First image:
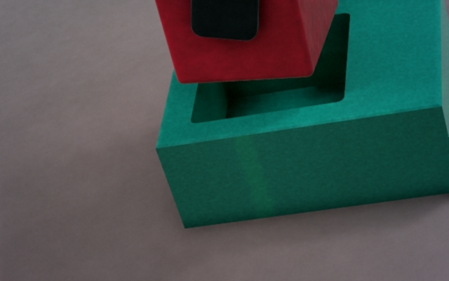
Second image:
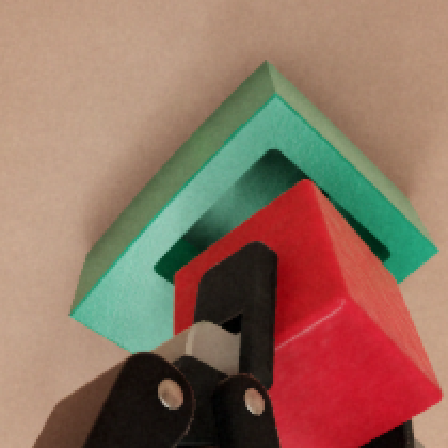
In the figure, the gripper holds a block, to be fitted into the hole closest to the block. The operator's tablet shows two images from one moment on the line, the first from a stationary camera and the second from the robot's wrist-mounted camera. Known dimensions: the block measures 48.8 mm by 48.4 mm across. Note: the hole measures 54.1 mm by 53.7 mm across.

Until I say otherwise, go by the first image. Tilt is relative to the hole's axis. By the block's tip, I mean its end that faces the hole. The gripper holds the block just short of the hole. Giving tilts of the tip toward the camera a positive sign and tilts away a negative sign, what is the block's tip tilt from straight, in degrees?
+3°

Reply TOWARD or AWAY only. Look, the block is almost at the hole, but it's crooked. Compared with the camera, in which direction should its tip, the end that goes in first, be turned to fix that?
AWAY

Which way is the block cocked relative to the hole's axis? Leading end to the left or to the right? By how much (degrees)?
left, 3°

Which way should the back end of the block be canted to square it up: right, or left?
It should be canted left.

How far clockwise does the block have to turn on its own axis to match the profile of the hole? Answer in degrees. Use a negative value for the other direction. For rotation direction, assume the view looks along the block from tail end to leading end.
-7

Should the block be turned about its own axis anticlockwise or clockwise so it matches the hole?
anticlockwise

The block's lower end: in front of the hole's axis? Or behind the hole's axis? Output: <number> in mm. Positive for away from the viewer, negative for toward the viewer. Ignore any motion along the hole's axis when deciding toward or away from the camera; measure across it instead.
2.9

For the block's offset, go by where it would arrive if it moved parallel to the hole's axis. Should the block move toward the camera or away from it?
toward
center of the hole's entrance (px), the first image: (272, 66)
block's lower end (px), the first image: (260, 44)
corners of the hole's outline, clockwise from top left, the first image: (207, 35), (350, 12), (344, 101), (189, 124)
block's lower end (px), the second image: (288, 275)
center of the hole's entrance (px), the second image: (274, 260)
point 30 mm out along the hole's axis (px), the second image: (284, 323)
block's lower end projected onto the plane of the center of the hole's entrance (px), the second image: (285, 259)
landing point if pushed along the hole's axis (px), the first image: (266, 63)

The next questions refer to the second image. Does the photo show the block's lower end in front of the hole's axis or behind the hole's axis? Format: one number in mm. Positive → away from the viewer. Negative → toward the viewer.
0.4
